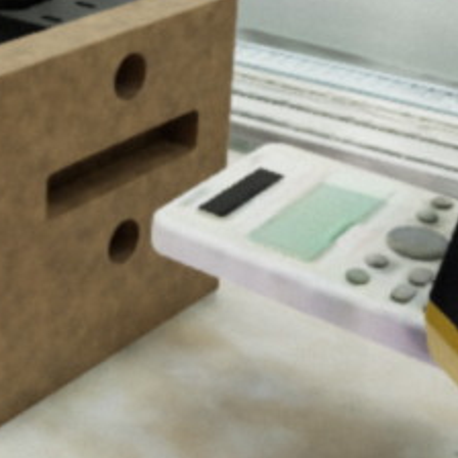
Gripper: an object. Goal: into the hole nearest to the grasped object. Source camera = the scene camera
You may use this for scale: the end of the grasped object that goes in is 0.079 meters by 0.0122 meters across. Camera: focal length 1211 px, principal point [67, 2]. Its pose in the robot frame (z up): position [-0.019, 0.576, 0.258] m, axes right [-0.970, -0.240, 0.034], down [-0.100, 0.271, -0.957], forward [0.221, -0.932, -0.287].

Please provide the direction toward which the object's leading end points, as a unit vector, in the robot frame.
[0.90, -0.43, 0.01]
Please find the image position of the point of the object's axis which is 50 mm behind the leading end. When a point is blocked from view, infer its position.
[345, 238]
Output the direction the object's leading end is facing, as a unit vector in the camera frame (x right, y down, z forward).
[-0.77, -0.21, 0.60]
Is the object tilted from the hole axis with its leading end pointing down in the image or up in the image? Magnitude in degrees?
down, 1.2°
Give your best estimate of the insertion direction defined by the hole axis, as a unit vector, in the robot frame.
[0.88, -0.48, 0.00]
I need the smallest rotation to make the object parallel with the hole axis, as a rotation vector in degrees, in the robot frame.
[0, 0, -3]
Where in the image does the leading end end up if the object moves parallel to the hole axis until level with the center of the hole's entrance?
[126, 156]
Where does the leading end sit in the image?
[210, 189]
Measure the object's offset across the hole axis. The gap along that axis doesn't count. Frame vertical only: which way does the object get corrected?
Toward the bottom
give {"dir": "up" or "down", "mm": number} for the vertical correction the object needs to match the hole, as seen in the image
{"dir": "down", "mm": 1}
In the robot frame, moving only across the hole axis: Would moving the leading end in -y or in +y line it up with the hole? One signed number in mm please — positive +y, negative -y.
-1
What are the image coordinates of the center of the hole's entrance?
[127, 161]
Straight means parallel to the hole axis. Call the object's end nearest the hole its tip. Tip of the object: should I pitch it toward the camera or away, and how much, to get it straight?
Away, 3.1°
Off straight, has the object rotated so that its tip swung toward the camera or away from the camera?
Toward the camera
